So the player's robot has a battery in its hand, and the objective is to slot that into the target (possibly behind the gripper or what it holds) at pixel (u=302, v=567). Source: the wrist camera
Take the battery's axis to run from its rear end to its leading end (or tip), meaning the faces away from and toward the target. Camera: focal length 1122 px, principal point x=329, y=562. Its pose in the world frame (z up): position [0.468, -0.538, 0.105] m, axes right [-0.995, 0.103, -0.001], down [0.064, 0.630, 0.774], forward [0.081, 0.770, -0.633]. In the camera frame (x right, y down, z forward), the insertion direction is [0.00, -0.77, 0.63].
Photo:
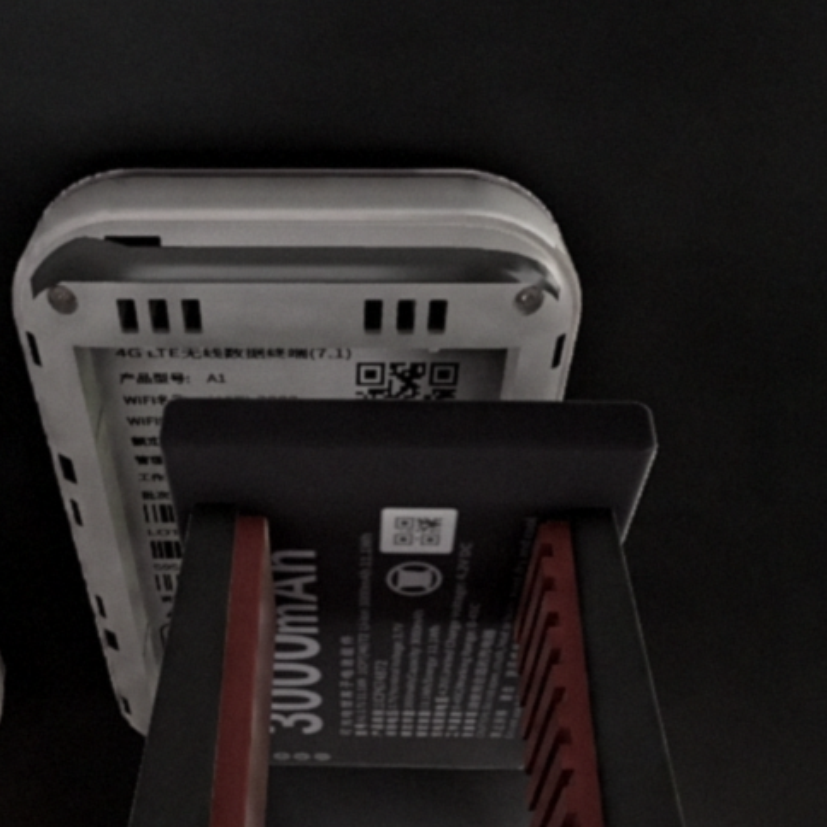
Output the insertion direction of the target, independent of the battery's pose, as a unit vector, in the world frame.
[0.00, 0.00, -1.00]
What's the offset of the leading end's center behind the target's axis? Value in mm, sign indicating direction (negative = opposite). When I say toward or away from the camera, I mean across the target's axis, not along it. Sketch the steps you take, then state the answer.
Leading end at x=391, y=598, target at x=302, y=567
Gap along the axis ≈ 9.7 mm
Pushed straight in, it lands at x=389, y=540
Its miss has a component of 25.4 px toward the viewer
Scale that way ≈ 4.72 px/mm
Offset = 25.4 / 4.72 = 5.4 mm
Answer: -5.4
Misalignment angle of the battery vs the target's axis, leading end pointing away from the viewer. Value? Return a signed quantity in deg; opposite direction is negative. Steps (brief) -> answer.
If it were straight, the battery would be seen about 53° from end-on
It's seen about 58° from end-on
Its rear end leans 58 - 53 = 5° away from the viewer, so its leading end points toward the viewer
Answer: -5
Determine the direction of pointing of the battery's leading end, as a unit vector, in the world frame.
[-0.03, -0.09, -1.00]
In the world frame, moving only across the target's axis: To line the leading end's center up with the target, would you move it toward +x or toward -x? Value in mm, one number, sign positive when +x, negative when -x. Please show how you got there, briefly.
Move to the right ≈ -11.8 mm, along [-1.00, 0.09, 0.00]
Move away from the viewer ≈ 5.4 mm, along [0.09, 1.00, 0.00]
x: -11.8 × -1.0 + 5.4 × 0.09 = 12.3 mm
Answer: +12.3
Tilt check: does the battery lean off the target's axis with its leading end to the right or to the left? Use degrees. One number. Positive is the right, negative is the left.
+1
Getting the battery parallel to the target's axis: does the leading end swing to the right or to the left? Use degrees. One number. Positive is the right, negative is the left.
-1
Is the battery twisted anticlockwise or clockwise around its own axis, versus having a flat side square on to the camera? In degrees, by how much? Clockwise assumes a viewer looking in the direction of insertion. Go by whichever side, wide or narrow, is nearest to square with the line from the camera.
clockwise, 2 degrees
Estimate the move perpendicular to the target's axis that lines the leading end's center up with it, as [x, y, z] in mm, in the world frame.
[12.2, 4.3, 0.0]
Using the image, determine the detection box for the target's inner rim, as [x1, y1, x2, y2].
[68, 341, 524, 718]
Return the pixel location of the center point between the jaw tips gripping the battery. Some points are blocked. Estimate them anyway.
x=398, y=587
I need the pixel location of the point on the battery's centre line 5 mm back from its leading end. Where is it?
x=392, y=632
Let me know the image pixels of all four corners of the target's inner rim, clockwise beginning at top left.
x=68, y=341, x=524, y=342, x=459, y=718, x=153, y=717
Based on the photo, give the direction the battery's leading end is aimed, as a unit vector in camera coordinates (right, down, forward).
[0.02, -0.83, 0.56]
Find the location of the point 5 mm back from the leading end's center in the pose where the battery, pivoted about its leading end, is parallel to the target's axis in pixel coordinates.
x=393, y=630
